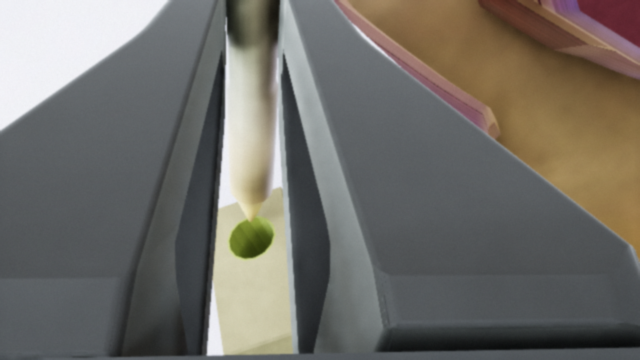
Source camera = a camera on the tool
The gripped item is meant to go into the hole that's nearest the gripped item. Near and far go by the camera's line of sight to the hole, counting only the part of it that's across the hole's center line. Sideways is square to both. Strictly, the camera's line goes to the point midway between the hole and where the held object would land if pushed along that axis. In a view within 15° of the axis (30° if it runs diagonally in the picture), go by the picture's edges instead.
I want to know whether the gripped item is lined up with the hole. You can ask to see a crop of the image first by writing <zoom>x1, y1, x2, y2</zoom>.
<zoom>150, 120, 330, 300</zoom>
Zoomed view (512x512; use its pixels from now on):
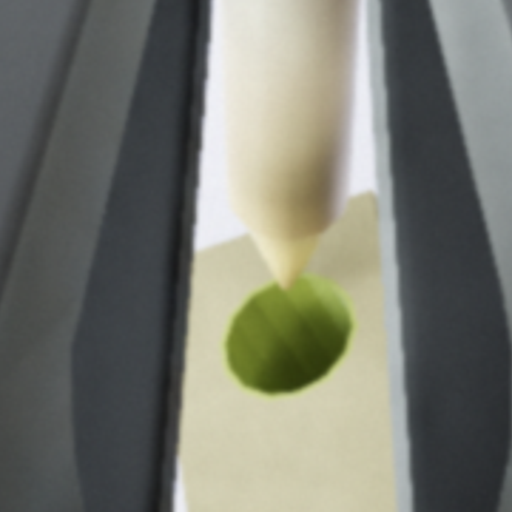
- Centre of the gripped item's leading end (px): (286, 283)
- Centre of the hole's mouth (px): (288, 335)
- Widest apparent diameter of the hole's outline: 134 px
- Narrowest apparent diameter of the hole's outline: 105 px
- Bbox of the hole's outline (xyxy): [225, 278, 351, 393]
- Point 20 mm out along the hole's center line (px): (195, 204)
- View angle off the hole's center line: 36°
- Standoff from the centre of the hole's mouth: 1 mm
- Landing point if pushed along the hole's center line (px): (291, 290)
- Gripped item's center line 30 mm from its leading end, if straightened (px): (140, 69)
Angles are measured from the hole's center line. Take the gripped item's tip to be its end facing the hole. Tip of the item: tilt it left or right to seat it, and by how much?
Right by 18°
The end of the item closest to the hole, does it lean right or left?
It leans left.
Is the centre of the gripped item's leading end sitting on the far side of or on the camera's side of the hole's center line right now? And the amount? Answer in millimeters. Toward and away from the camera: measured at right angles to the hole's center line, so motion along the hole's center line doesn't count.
Far side, 4 mm
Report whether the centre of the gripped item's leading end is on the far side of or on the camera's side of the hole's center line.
Far side
